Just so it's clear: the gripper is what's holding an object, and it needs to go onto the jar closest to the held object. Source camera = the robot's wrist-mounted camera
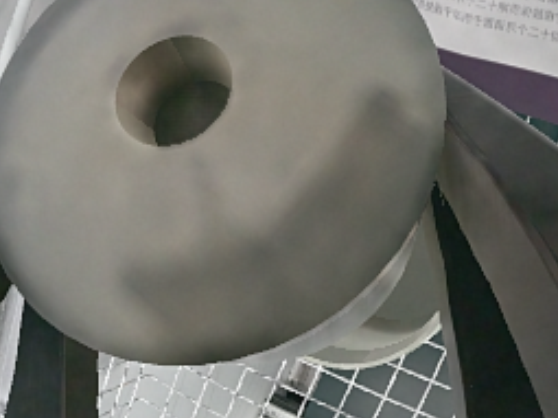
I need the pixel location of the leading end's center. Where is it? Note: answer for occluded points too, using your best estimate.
(256, 200)
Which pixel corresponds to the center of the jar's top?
(343, 253)
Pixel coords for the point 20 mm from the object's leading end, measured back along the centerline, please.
(220, 151)
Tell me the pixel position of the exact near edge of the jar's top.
(464, 245)
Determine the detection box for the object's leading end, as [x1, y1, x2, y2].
[113, 62, 419, 363]
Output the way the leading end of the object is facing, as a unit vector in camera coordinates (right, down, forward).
[0.30, 0.35, 0.89]
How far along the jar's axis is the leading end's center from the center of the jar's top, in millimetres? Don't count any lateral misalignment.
Can't tell exactly from nearly end-on: about 15 to 26 mm. A look from the side would help.
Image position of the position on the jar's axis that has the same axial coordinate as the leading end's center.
(304, 263)
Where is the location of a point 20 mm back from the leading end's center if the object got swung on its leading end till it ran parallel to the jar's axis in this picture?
(192, 194)
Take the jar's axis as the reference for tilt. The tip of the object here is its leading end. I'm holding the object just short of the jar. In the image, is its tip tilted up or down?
Down
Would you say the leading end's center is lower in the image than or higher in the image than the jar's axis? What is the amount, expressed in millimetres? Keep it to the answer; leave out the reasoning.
higher, 10.1 mm
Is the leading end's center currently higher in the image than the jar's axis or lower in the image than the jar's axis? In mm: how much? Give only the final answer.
higher, 10.1 mm
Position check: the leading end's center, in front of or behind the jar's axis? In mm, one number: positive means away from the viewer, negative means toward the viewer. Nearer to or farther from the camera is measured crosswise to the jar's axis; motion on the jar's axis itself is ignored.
7.2
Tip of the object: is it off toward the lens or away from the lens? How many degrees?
Away from the lens, 11°
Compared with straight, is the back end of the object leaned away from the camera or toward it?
Toward the camera
